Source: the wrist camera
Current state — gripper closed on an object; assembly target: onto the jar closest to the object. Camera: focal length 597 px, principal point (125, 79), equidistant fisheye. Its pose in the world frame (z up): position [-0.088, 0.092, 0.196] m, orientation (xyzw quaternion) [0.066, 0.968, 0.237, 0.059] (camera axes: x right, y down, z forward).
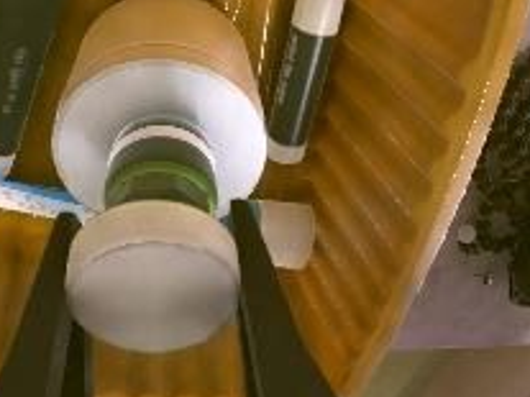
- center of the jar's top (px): (159, 229)
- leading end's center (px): (153, 264)
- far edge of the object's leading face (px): (150, 320)
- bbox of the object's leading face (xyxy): [69, 197, 237, 320]
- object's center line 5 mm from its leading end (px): (153, 283)
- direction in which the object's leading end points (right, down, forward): [0.04, -0.43, 0.90]
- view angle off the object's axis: 43.3 deg
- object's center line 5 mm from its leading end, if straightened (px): (152, 283)
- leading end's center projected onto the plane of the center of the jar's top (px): (159, 175)
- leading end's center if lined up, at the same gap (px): (153, 319)
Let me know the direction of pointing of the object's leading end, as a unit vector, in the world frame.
[0.05, 0.03, -1.00]
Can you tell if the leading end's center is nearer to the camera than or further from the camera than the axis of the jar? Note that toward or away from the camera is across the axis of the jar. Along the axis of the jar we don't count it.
nearer
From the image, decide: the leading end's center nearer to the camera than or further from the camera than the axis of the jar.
nearer
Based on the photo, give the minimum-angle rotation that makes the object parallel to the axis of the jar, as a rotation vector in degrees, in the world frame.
[-2, 3, 0]
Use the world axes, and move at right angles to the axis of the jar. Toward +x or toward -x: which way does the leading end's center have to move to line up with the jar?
+x
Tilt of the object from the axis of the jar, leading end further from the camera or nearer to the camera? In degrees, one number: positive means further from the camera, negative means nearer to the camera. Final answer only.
2.4
